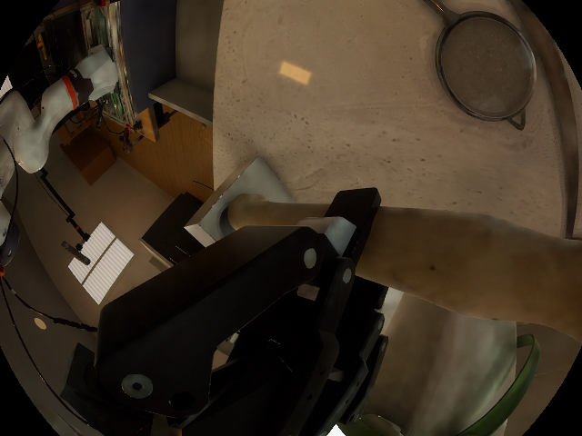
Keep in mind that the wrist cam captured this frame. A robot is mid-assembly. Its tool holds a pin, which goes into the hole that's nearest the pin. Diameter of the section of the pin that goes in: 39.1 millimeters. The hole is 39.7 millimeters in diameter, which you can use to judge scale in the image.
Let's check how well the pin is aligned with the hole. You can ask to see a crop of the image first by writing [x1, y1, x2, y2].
[180, 160, 330, 310]
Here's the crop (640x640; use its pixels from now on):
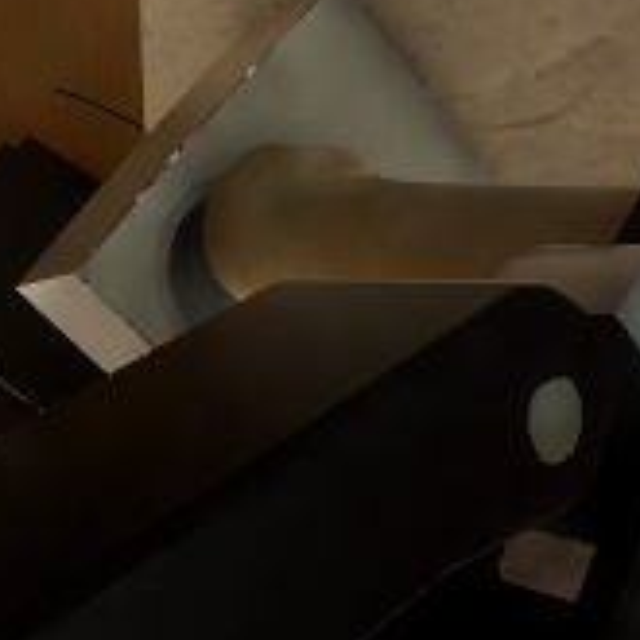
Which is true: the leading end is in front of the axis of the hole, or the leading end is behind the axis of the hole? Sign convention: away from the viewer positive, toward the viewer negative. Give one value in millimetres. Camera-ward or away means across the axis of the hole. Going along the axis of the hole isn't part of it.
8
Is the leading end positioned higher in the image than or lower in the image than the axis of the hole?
Higher
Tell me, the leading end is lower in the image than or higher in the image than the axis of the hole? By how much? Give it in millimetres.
9 mm higher
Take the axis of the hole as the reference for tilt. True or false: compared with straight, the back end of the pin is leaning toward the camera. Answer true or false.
true
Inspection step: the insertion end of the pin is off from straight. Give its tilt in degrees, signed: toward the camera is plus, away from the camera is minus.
-9.8°
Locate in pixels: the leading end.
(277, 225)
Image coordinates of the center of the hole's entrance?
(244, 272)
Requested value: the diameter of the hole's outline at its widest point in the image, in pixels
172
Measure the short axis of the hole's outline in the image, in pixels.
146
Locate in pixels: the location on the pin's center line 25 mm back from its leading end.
(327, 236)
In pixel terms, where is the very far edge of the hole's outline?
(313, 257)
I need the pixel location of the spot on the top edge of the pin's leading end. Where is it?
(268, 142)
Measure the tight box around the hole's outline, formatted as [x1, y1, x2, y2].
[168, 187, 315, 358]
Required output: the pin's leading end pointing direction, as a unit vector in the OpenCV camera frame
[-0.59, -0.12, 0.80]
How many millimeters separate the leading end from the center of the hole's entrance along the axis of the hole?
6 mm
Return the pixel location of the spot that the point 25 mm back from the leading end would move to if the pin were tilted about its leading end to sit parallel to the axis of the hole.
(340, 210)
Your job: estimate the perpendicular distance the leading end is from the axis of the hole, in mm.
12
